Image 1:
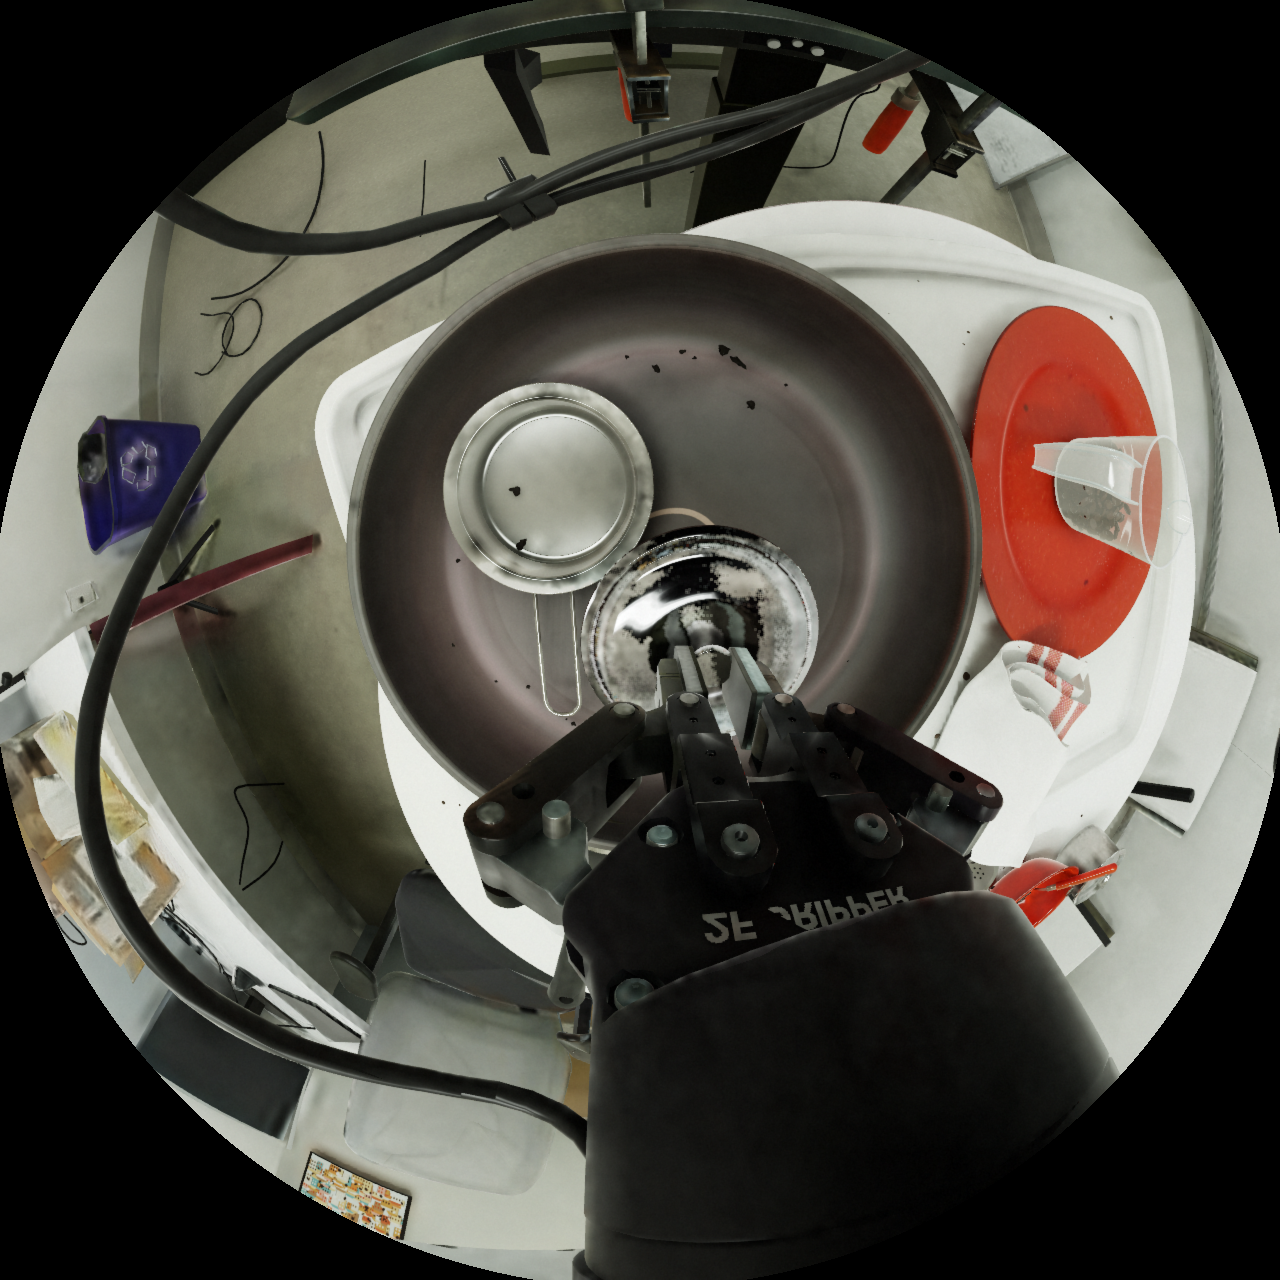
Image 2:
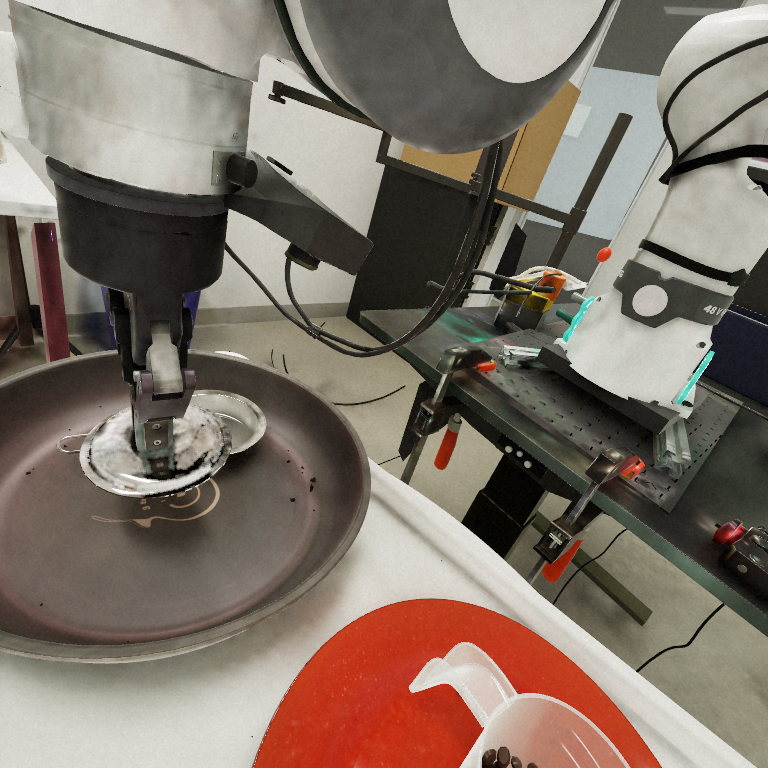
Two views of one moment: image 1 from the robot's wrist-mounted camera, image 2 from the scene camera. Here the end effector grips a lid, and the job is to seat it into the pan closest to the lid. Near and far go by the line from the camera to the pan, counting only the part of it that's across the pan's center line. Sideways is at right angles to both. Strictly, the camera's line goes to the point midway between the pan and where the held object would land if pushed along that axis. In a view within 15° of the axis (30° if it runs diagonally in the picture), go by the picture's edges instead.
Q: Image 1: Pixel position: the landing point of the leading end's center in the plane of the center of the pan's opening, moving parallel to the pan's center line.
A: (700, 633)
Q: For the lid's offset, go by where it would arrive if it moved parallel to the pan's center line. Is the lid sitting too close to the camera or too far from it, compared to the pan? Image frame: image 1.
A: Too far
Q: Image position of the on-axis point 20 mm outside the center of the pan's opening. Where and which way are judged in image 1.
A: (678, 610)
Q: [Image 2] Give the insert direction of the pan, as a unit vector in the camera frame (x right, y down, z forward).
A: [-0.28, 0.83, 0.48]
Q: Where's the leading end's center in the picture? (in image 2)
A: (161, 444)
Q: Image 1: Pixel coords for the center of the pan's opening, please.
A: (675, 595)
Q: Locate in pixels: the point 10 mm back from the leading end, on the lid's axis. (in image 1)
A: (707, 658)
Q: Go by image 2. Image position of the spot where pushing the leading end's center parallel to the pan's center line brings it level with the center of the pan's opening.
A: (161, 458)
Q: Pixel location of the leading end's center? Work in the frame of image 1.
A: (703, 645)
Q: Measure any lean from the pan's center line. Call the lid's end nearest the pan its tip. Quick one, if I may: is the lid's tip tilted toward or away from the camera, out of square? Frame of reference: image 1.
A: Toward
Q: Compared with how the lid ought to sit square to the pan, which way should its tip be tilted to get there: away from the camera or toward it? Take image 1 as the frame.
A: Away from the camera
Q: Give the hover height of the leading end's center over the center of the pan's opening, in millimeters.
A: 13.7 mm
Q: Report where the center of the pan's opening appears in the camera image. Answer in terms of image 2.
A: (181, 445)
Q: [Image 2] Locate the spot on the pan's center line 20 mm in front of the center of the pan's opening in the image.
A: (182, 425)
